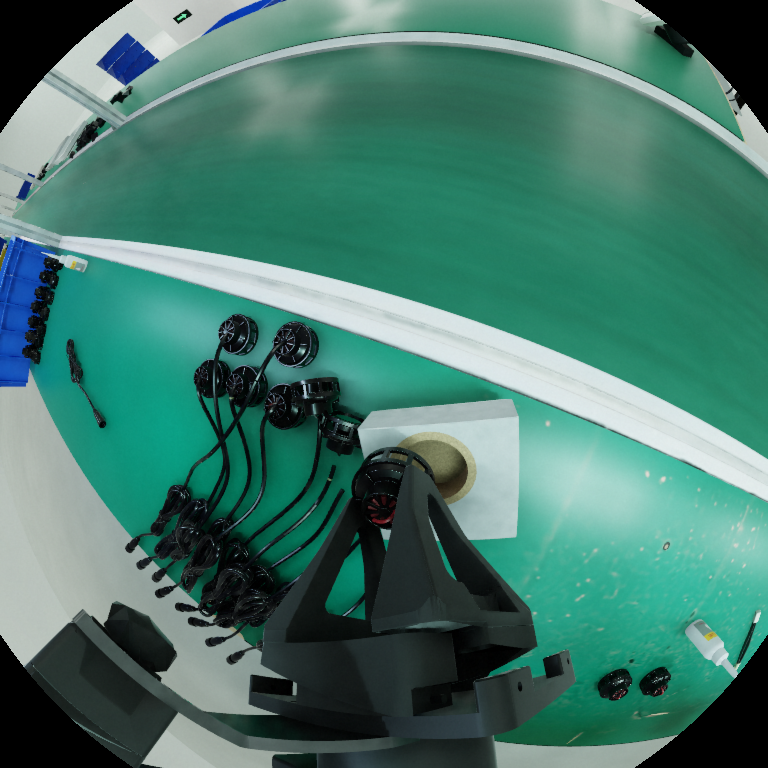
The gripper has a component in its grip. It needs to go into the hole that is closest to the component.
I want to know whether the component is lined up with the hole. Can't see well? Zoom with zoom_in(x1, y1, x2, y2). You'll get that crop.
zoom_in(310, 360, 500, 550)
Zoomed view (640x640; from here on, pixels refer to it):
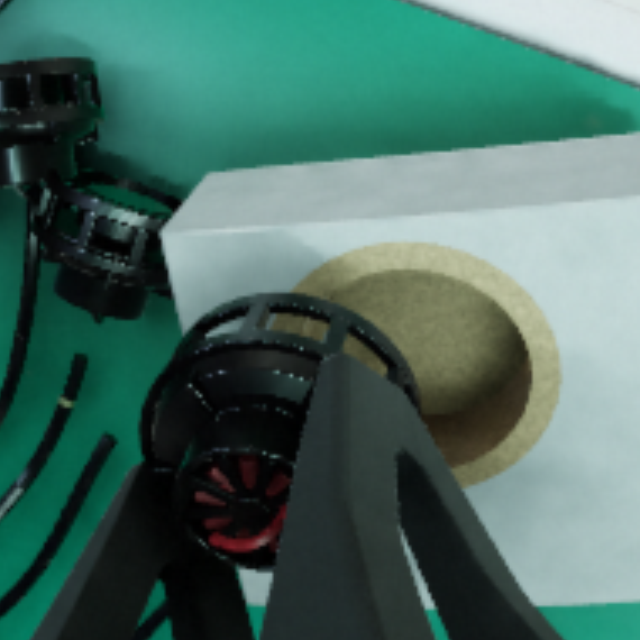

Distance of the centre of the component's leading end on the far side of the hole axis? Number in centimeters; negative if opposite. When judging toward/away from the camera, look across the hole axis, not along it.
-0.35

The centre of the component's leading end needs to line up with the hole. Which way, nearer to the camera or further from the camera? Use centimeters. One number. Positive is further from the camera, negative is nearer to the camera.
0.35

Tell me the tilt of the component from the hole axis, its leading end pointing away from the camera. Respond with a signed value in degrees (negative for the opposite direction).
-1

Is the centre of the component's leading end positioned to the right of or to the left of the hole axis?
Left

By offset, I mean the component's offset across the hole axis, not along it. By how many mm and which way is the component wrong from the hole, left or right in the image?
16.6 mm left

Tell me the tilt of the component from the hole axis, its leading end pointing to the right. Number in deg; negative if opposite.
-1

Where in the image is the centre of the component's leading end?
[293, 403]

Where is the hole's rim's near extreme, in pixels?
[445, 274]

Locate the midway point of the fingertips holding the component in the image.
[262, 429]

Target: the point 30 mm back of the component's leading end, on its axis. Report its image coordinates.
[243, 532]

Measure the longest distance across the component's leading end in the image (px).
256 px

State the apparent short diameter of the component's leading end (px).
204 px

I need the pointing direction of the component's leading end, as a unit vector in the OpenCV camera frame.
[0.24, -0.30, 0.92]

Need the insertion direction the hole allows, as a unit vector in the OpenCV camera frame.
[0.25, -0.28, 0.93]

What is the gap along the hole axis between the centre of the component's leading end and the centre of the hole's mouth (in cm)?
2.24 cm

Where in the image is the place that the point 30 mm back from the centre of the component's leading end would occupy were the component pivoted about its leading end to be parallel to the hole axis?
[240, 528]

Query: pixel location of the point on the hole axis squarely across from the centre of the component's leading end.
[393, 453]

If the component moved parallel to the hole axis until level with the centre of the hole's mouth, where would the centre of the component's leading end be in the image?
[322, 331]

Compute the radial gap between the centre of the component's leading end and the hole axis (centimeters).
1.70 cm
